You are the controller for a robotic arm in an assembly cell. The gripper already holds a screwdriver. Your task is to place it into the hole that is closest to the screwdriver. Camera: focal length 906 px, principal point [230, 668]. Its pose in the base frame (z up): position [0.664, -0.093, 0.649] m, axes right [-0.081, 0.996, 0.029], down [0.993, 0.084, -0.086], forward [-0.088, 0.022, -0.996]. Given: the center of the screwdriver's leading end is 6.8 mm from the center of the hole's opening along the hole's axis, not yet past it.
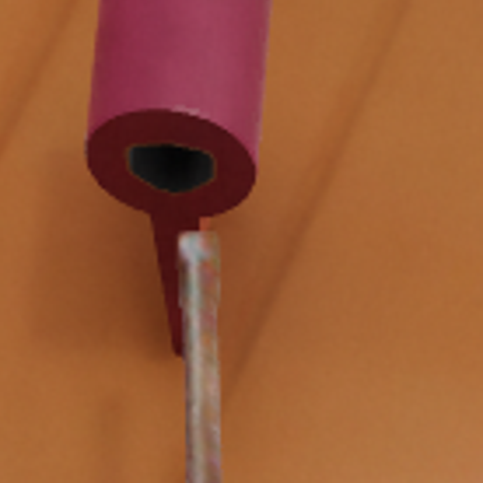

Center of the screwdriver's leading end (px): [197, 236]
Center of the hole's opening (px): [171, 169]
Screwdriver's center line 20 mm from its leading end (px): [201, 376]
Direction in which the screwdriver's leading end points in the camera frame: [-0.03, -0.97, 0.24]
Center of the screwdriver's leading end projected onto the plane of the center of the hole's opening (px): [202, 186]
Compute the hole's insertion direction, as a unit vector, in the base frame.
[-1.00, 0.00, 0.00]
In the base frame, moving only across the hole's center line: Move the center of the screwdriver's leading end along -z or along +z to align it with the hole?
+z
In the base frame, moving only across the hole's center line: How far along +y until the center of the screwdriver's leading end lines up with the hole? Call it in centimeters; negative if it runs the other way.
-0.4
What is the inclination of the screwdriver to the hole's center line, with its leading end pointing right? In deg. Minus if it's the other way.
-5
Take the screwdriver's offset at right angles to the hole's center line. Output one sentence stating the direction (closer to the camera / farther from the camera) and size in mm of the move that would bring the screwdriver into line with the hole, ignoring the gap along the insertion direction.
Move it 3 mm closer to the camera.
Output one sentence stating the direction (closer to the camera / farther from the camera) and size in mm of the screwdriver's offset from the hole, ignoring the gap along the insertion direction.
The screwdriver is 3 mm farther from the camera.
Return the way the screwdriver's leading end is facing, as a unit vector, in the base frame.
[-0.98, -0.11, -0.16]
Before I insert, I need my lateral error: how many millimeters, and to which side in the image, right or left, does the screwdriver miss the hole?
4 mm, right
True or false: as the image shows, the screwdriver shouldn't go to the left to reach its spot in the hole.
False
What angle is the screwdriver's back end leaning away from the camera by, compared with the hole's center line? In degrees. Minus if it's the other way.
-10
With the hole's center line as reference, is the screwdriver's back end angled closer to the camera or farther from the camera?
Closer
